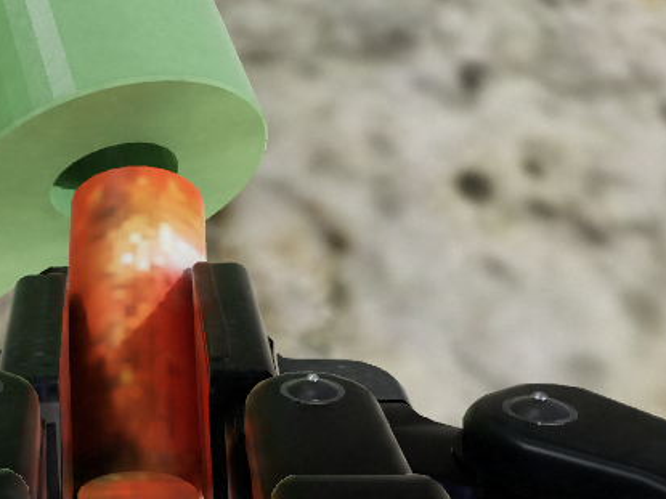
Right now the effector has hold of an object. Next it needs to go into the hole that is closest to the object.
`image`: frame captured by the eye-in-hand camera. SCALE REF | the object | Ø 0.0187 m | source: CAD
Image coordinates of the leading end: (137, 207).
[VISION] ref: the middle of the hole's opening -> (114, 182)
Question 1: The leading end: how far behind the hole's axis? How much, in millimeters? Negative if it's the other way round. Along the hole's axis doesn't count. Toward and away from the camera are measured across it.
-12.9

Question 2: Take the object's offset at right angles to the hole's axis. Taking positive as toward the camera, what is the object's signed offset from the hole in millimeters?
+12.9 mm

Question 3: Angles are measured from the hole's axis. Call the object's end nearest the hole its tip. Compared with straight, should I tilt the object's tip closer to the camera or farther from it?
Closer to the camera.
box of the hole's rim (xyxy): [49, 142, 178, 219]
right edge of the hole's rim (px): (178, 161)
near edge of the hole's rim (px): (103, 148)
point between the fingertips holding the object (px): (137, 352)
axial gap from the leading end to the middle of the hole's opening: 12.7 mm
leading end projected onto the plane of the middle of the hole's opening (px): (113, 135)
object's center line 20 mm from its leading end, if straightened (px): (179, 337)
